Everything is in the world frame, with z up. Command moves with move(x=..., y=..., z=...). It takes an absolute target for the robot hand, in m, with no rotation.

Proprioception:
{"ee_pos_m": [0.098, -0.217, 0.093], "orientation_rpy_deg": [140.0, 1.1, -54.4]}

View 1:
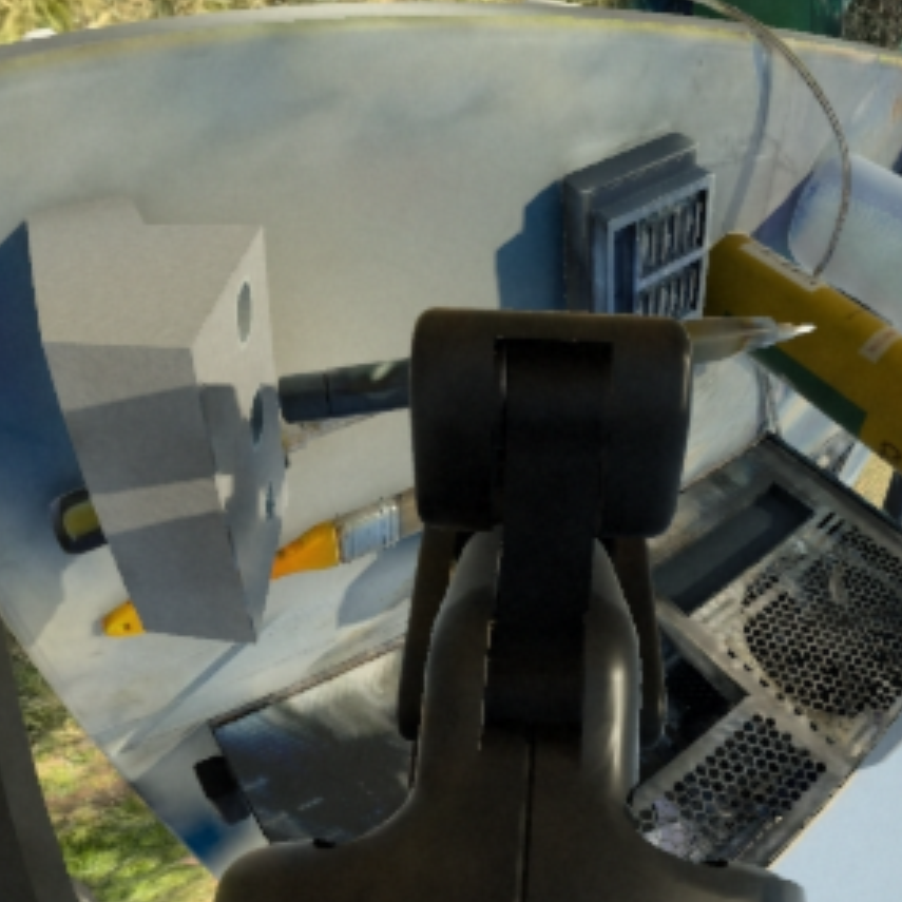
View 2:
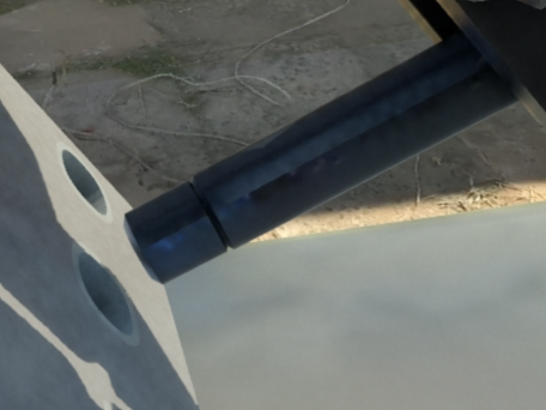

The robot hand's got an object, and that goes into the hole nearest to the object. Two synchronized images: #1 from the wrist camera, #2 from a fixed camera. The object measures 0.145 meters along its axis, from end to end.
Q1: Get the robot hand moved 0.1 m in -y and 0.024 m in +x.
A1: move(x=0.122, y=-0.317, z=0.093)

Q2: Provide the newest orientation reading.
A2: [140.0, 1.1, -54.4]
